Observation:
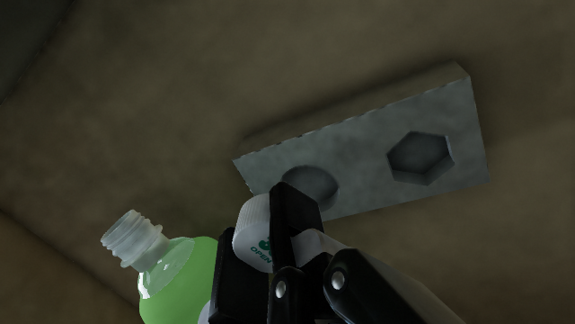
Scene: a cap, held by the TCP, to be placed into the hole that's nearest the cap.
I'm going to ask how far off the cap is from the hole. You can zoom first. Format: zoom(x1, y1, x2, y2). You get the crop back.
zoom(150, 130, 340, 320)
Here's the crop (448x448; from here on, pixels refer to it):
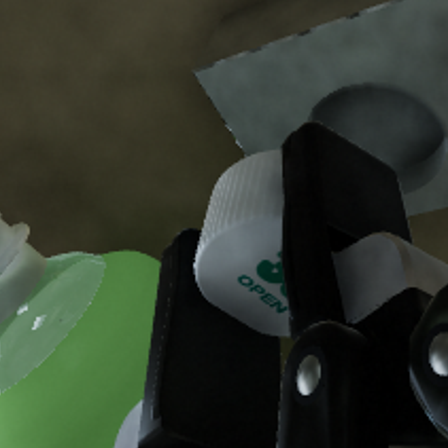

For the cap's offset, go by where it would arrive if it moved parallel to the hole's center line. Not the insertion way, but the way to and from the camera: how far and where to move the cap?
5.6 mm farther from the camera

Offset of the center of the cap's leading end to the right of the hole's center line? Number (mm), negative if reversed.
-12.4

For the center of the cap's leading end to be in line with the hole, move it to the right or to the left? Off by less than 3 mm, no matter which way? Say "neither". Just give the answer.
Right

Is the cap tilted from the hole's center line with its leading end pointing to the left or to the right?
Left

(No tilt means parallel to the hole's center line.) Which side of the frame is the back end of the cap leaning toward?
Right

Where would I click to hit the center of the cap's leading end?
(294, 212)

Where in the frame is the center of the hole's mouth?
(374, 143)

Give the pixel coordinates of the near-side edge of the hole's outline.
(389, 85)

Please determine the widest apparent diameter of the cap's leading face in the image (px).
167 px

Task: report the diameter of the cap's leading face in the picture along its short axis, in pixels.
120 px

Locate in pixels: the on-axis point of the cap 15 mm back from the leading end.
(284, 278)

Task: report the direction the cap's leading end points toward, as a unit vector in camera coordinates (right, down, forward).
[0.07, -0.56, 0.82]

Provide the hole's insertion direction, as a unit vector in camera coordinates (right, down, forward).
[0.16, -0.53, 0.83]

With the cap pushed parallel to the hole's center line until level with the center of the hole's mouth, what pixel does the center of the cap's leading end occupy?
(323, 110)

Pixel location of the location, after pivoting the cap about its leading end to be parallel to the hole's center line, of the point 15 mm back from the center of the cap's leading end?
(276, 275)
